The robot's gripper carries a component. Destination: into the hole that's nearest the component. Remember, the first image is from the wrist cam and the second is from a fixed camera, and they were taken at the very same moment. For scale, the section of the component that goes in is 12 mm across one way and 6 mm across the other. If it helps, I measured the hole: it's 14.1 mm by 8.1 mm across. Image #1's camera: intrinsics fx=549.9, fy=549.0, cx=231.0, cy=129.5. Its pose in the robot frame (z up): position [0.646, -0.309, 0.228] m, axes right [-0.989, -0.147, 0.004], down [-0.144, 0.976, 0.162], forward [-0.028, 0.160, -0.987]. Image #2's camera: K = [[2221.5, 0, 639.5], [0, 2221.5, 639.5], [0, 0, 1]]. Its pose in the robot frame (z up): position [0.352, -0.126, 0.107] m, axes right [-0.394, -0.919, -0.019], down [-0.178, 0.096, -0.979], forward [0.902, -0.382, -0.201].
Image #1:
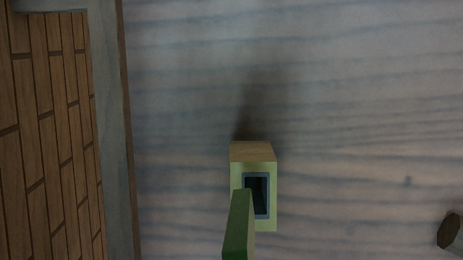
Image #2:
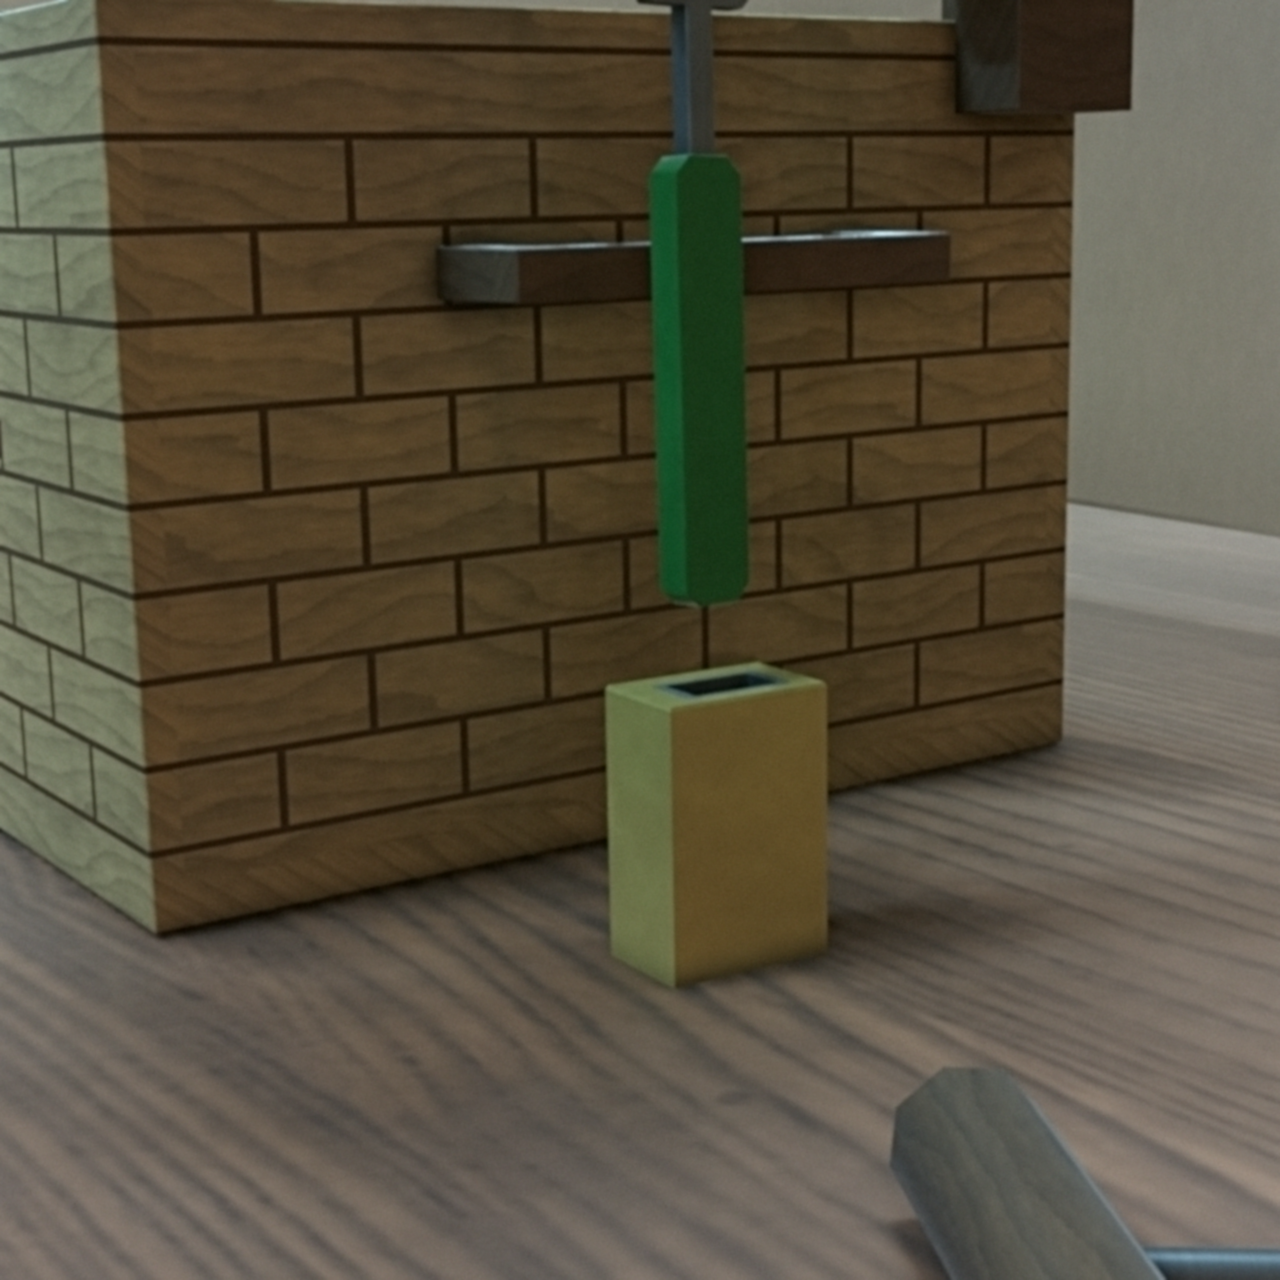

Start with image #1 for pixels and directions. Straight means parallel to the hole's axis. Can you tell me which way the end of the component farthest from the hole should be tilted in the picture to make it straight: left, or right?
Right

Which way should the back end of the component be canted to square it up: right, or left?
It should be canted right.

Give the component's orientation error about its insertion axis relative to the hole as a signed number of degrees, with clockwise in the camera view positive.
-7°

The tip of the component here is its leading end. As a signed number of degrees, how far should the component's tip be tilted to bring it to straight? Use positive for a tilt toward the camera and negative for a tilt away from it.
+2°

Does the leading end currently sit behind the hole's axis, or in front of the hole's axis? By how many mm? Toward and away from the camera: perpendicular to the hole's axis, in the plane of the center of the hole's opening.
0.9 mm in front

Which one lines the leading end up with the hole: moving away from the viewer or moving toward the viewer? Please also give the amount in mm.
0.9 mm away

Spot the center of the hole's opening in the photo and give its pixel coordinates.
(255, 195)

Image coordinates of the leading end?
(244, 203)

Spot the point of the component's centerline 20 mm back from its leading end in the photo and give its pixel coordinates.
(242, 222)

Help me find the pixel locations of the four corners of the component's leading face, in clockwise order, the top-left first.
(233, 190), (251, 188), (254, 217), (237, 219)

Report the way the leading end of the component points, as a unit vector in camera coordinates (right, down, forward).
[0.05, -0.14, 0.99]

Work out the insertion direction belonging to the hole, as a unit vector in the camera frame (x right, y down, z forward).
[0.00, -0.16, 0.99]

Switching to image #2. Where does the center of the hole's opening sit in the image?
(721, 684)

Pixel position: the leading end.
(705, 602)

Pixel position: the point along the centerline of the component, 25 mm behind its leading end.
(701, 425)

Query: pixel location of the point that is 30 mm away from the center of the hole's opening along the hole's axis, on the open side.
(719, 472)

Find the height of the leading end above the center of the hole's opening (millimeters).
11.0

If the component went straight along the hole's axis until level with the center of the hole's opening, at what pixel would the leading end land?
(706, 678)

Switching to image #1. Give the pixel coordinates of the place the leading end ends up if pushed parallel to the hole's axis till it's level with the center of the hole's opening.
(243, 194)
